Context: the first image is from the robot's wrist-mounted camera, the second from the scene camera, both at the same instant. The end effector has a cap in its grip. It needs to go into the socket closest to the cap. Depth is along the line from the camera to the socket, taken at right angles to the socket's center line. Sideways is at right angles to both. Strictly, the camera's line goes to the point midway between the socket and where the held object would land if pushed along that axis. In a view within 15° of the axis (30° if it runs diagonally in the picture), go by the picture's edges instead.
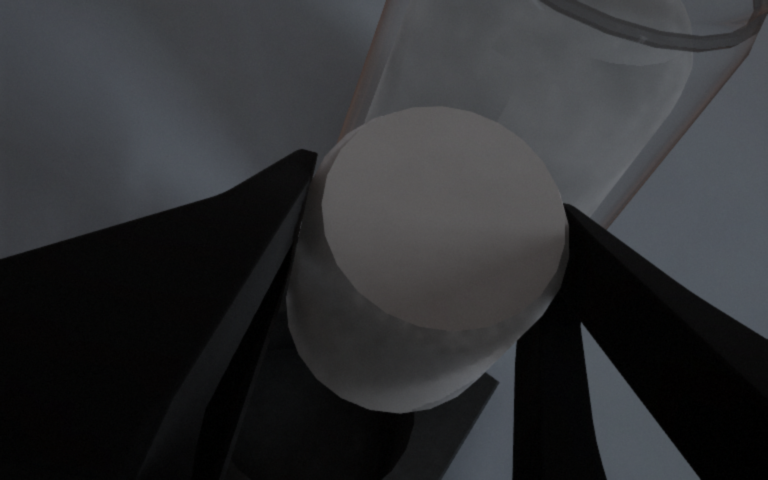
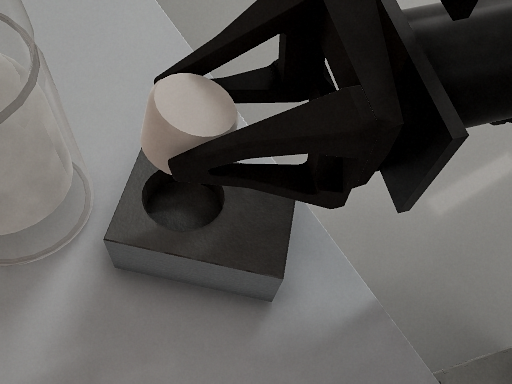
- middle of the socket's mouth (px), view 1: (317, 396)
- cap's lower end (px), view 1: (398, 299)
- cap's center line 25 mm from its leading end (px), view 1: (438, 227)
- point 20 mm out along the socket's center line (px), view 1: (343, 345)
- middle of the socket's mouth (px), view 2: (183, 195)
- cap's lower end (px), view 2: (182, 144)
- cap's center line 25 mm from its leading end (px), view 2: (195, 110)
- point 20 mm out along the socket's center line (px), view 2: (182, 174)
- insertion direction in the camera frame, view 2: [-0.12, 0.52, 0.85]
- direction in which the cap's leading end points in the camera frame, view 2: [-0.35, 0.47, 0.81]
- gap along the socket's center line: 38.5 mm
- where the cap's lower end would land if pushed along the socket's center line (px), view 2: (183, 188)
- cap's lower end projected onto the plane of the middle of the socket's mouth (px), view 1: (338, 406)
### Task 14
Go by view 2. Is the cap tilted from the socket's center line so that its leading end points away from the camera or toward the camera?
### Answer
away
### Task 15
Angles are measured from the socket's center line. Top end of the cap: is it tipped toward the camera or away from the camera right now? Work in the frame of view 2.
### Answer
toward
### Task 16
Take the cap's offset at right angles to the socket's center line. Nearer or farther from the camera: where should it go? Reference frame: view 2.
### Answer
nearer
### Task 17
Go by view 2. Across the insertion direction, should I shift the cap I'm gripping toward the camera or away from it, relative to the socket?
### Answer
I should shift it toward the camera.
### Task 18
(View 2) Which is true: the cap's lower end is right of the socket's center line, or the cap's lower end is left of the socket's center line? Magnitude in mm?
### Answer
right, 0.3 mm
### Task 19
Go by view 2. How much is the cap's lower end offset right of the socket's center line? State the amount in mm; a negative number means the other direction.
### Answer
0.3
